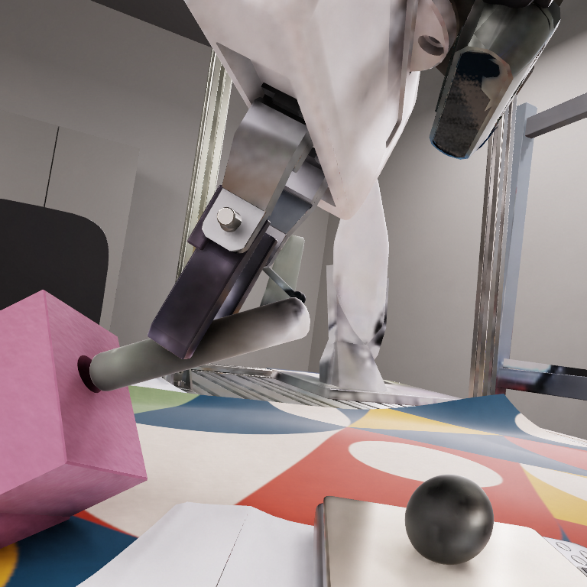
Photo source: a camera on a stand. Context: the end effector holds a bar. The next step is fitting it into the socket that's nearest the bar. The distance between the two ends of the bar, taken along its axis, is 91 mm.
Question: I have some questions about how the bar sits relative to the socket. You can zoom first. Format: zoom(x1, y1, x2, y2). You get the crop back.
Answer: zoom(50, 290, 230, 470)
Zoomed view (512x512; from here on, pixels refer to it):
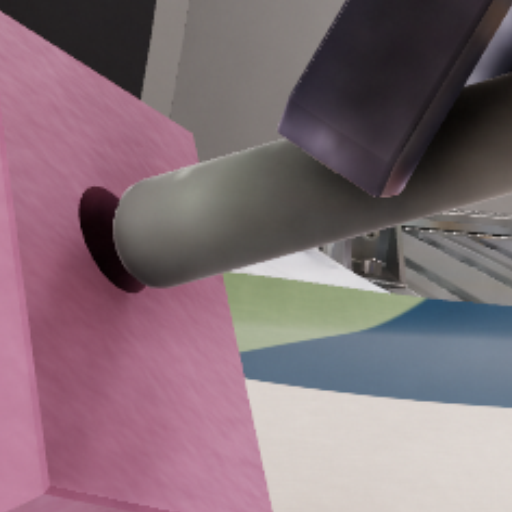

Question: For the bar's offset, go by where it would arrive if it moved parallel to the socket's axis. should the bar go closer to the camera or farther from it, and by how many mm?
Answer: farther from the camera, 3.2 mm

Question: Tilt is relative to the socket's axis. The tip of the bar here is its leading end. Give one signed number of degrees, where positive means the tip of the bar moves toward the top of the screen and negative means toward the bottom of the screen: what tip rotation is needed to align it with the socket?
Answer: -9

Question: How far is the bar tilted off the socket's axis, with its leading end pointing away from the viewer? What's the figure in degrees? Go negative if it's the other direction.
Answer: 7

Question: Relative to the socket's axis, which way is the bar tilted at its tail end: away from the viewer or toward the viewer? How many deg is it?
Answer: 7° toward
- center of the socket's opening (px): [115, 239]
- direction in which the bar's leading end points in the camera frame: [-0.95, 0.28, 0.16]
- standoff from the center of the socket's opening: 3.2 mm
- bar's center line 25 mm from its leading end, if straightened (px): [283, 166]
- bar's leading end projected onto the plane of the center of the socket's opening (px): [109, 251]
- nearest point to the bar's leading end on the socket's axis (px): [134, 229]
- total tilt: 12°
